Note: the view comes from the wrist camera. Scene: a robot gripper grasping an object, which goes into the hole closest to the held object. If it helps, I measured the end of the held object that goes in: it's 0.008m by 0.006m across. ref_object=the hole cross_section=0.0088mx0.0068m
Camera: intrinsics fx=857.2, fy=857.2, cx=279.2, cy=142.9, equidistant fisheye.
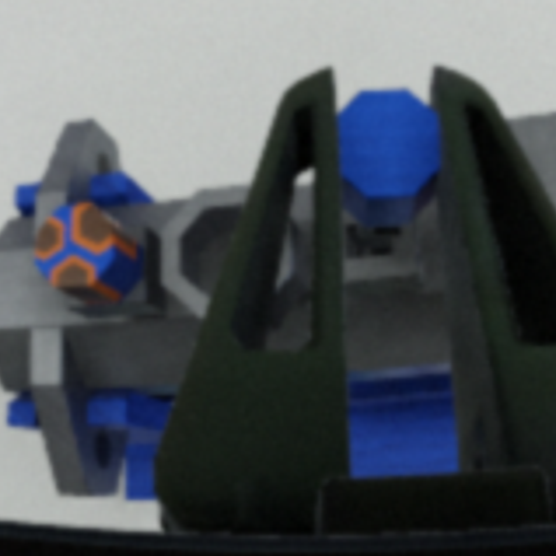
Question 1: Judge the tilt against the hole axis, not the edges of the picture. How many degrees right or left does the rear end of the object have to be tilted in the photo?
7° left.
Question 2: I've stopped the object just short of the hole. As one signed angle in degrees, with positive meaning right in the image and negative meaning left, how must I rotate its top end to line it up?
-7°
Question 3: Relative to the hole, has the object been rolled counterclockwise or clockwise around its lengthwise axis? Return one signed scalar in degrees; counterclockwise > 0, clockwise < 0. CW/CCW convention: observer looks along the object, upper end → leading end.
-2
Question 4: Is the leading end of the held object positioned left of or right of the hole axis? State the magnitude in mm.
3.0 mm right
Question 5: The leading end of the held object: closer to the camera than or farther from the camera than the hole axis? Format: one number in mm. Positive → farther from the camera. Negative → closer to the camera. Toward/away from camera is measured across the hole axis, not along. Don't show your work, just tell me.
1.6
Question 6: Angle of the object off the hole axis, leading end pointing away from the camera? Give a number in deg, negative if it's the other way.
4
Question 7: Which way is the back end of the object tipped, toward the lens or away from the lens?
Toward the lens
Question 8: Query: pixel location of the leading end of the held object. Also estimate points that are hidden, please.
(378, 221)
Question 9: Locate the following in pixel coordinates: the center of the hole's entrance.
(368, 239)
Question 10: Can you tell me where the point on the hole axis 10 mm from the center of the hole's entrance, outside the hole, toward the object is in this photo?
(361, 224)
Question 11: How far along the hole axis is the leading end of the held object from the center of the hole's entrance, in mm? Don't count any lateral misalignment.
3.1 mm
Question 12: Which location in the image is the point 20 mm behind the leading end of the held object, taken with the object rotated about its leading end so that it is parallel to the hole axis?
(365, 186)
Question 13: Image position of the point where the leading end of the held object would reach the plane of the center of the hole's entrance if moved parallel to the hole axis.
(380, 225)
